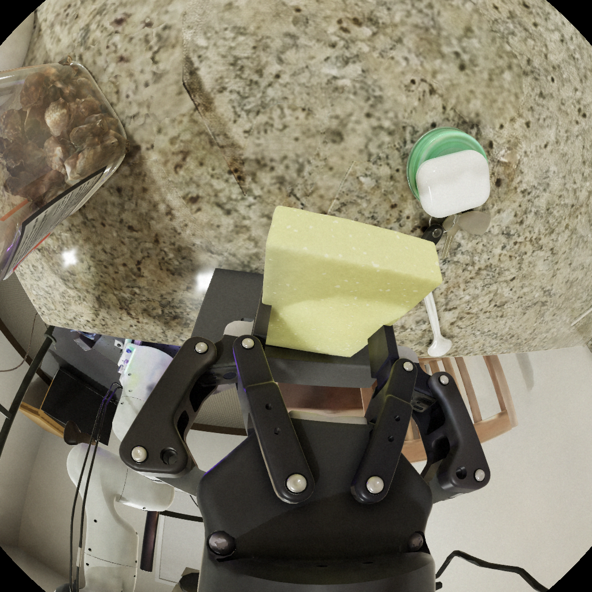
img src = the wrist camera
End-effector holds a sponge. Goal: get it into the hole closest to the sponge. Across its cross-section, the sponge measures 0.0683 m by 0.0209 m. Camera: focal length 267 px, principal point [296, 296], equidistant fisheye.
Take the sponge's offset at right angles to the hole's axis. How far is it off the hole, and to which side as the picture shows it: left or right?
15 mm to the right
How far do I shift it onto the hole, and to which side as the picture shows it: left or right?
15 mm to the left
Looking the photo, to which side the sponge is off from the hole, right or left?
Right
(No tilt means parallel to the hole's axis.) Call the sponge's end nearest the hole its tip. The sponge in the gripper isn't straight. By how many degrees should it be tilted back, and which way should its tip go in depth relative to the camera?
21°, tip toward the camera
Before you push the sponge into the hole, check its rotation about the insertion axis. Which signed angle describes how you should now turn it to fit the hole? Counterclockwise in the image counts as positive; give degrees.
+4°
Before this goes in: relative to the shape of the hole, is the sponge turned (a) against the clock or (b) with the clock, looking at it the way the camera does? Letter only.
b
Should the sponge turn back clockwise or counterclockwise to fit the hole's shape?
counterclockwise
